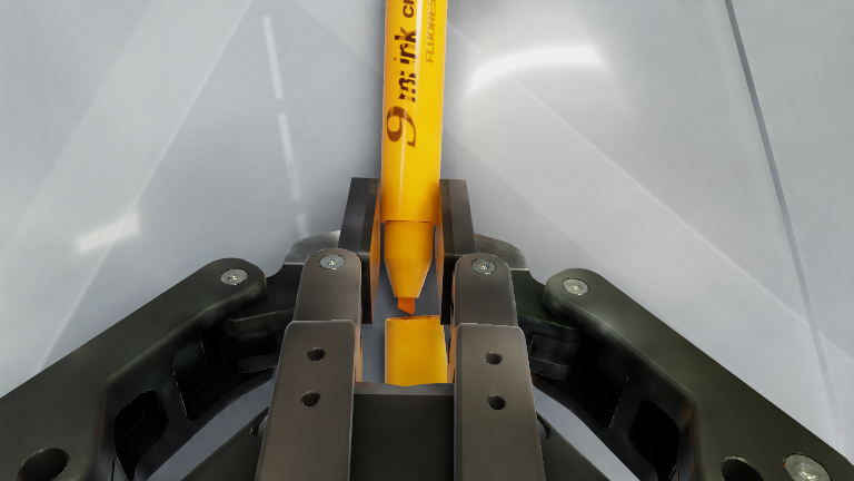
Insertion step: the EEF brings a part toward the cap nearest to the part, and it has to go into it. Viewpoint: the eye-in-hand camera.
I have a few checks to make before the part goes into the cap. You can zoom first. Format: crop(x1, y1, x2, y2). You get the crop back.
crop(350, 200, 510, 360)
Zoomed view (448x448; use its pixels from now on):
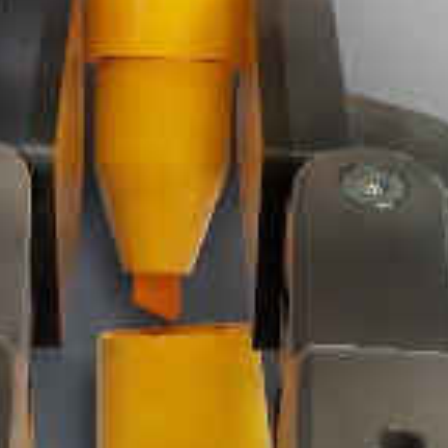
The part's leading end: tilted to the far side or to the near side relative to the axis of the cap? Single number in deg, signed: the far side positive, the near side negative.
2
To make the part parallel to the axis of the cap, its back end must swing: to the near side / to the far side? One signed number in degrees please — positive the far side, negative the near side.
2
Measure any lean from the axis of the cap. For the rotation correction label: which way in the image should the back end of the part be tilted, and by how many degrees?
Left, 5°
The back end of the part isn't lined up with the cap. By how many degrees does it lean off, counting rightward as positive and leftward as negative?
+5°
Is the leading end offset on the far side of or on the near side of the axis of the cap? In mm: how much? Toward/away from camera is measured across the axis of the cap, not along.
Hard to tell from this view: somewhere between 5 mm to the near side and 15 mm to the far side. I'd look again from closer, or from another side.
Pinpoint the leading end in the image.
(161, 322)
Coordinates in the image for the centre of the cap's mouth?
(177, 330)
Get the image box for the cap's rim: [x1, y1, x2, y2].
[109, 324, 245, 336]
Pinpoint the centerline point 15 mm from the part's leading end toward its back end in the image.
(166, 173)
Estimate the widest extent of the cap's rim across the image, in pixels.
136
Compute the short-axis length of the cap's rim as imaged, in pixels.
9
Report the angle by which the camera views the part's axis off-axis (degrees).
85
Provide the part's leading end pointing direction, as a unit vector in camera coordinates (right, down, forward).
[-0.03, 1.00, -0.05]
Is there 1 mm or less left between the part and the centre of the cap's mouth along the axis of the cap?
yes
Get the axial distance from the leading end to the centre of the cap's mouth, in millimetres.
1
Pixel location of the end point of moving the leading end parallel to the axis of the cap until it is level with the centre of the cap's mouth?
(161, 329)
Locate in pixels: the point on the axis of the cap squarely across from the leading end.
(177, 323)
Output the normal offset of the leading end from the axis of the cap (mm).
3
